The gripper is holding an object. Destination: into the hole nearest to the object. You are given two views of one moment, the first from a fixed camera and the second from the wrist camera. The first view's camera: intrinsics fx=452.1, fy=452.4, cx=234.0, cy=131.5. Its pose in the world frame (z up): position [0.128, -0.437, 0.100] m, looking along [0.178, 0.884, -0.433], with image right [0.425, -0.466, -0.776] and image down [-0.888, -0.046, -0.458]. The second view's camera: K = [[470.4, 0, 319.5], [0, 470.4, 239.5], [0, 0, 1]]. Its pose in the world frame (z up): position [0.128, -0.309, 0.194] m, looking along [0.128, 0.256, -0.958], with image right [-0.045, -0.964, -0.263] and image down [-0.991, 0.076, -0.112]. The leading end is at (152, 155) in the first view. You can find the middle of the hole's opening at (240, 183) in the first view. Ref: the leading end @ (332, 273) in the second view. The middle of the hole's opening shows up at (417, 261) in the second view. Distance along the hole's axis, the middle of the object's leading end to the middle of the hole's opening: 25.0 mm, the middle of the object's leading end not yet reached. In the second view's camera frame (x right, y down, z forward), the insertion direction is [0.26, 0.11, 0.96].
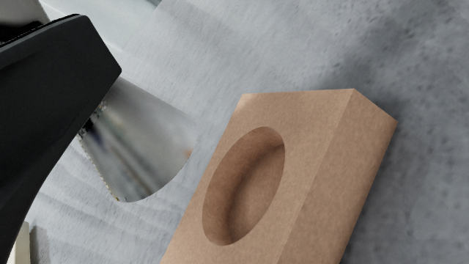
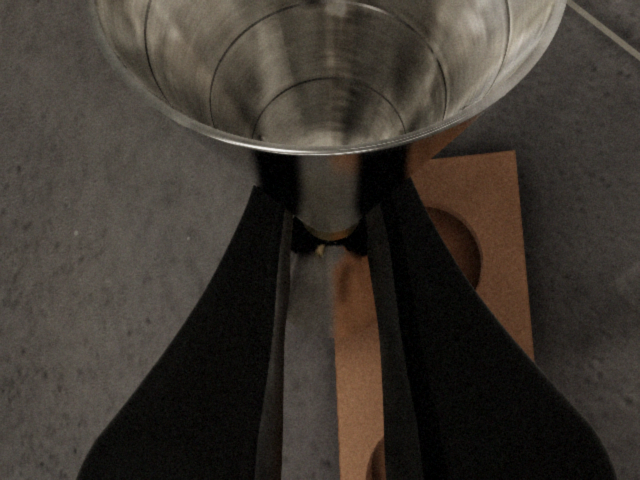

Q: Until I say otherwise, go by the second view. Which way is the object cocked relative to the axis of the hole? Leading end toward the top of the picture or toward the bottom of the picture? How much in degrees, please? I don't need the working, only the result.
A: 13.8 degrees down

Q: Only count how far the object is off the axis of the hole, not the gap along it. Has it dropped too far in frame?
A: Yes

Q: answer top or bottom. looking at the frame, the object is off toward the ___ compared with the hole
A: bottom

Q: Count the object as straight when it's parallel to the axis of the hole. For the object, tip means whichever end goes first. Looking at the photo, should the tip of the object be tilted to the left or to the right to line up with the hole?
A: To the right.

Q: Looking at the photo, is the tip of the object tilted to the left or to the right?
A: To the left.

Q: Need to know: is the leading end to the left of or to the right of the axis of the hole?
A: Left

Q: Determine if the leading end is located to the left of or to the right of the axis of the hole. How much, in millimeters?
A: 25 mm left
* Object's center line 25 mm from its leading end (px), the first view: (106, 112)
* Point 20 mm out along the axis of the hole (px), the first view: (194, 158)
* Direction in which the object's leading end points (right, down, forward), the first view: [0.53, 0.63, 0.58]
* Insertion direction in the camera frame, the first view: [0.78, 0.46, 0.43]
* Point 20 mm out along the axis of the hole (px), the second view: (413, 257)
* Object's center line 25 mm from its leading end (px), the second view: (331, 247)
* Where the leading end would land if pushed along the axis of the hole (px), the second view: (348, 276)
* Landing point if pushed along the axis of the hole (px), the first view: (205, 182)
